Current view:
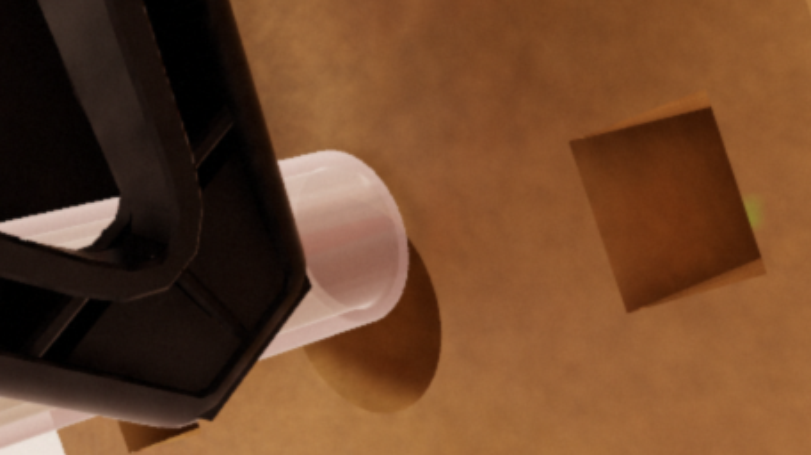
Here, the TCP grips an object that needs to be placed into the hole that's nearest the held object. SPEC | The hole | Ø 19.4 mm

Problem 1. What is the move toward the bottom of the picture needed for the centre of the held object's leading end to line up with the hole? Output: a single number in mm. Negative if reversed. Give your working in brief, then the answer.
Leading end at (346, 237), hole at (360, 307)
Gap along the axis ≈ 1.0 mm
Pushed straight in, it lands at (355, 234)
Its miss has a component of 70.8 px toward the top of the picture
Scale that way ≈ 11.58 px/mm
Offset = 70.8 / 11.58 = 6.1 mm
=> 6.1
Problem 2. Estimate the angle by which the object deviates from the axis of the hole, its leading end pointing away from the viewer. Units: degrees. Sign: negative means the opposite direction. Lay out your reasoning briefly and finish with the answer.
Leading end at (346, 237)
10 mm back along its center line: (247, 265)
If it were straight, that would be at (247, 264)
The difference has a component of 0.4 px away from the viewer
At about 7.68 px/mm, that's 0.4 / 7.68 = 0.1 mm
Its tail end leans asin(0.1 / 10) = 1° that way, so its leading end points toward the viewer
=> -1
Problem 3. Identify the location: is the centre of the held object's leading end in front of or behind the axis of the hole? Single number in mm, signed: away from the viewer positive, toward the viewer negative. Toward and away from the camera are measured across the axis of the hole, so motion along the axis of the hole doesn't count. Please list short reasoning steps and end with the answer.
Leading end at (346, 237), hole at (360, 307)
Gap along the axis ≈ 1.0 mm
Pushed straight in, it lands at (355, 234)
Its miss has a component of 17.4 px toward the viewer
Scale that way ≈ 7.55 px/mm
Offset = 17.4 / 7.55 = 2.3 mm
=> -2.3
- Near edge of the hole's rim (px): (433, 286)
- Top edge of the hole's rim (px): (325, 200)
